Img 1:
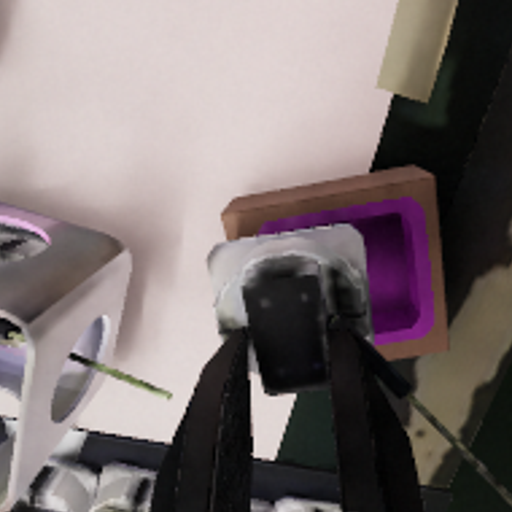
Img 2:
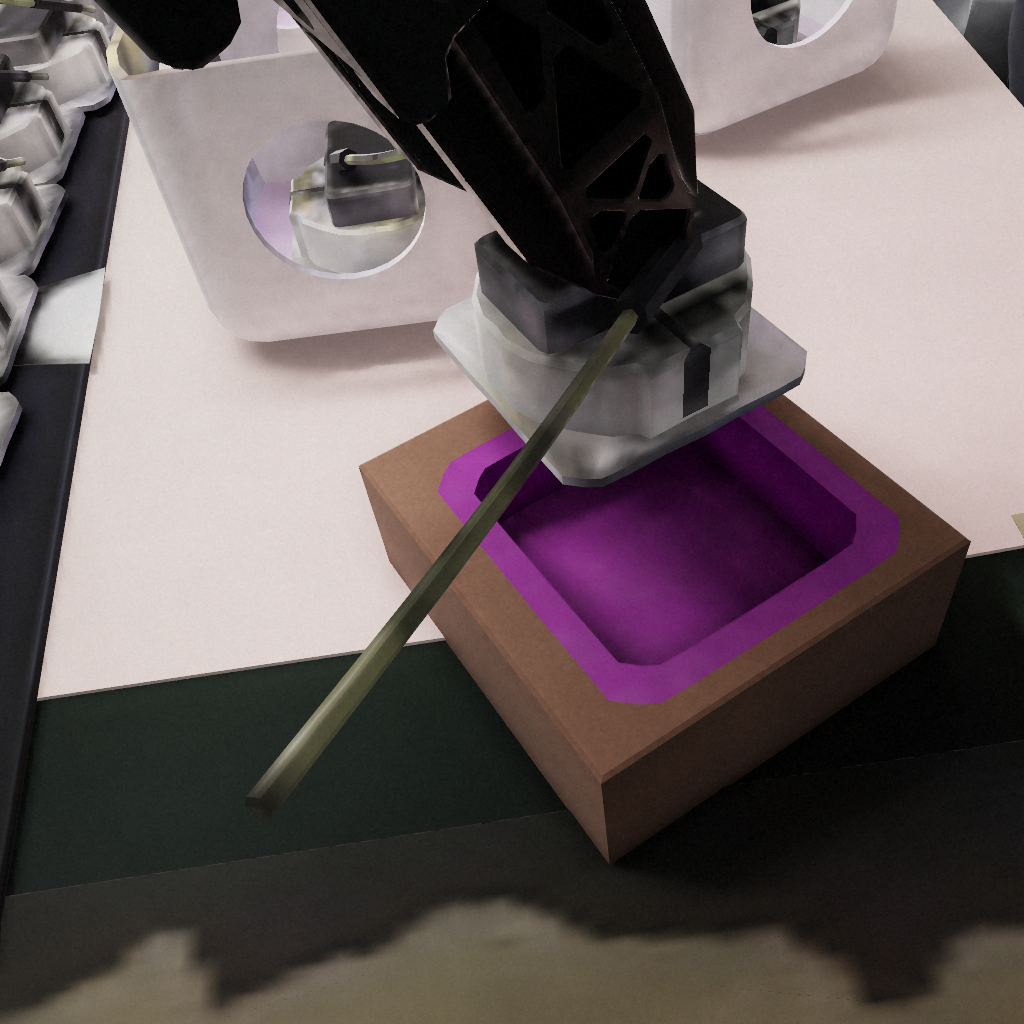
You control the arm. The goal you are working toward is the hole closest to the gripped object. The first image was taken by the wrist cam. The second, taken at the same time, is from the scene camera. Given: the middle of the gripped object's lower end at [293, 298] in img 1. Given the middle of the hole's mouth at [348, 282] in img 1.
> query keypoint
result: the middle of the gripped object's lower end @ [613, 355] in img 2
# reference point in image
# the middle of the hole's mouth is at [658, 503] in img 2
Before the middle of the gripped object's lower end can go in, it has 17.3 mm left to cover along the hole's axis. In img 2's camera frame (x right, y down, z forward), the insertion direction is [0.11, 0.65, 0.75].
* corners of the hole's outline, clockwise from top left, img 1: [267, 234], [409, 209], [422, 327], [293, 347]
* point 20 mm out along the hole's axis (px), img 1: [353, 306]
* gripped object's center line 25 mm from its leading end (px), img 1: [291, 336]
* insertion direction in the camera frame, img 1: [-0.01, -0.31, 0.95]
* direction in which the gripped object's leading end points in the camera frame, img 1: [-0.01, -0.30, 0.95]
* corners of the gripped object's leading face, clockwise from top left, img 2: [424, 333], [642, 235], [823, 380], [577, 508]
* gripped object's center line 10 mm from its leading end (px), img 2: [612, 309]
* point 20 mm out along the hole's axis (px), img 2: [657, 421]
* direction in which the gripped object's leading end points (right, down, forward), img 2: [0.10, 0.65, 0.75]
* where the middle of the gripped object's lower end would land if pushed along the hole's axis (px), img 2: [617, 426]
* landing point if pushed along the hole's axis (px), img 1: [295, 278]
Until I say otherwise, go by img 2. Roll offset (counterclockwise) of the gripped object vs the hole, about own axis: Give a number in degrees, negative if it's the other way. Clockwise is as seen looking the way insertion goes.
-1.7
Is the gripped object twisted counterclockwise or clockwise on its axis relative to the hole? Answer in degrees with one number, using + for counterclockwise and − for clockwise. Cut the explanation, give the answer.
-1.7
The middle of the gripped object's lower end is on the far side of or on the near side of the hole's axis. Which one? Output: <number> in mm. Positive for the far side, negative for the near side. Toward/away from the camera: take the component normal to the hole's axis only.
19.3
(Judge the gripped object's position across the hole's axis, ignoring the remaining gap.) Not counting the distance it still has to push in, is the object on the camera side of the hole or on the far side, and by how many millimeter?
On the far side, 19.3 mm.
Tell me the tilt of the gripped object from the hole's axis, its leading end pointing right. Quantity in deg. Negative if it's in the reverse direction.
-0.7
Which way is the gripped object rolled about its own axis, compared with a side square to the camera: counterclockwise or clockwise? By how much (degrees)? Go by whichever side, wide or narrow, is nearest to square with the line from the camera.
32.7° counterclockwise
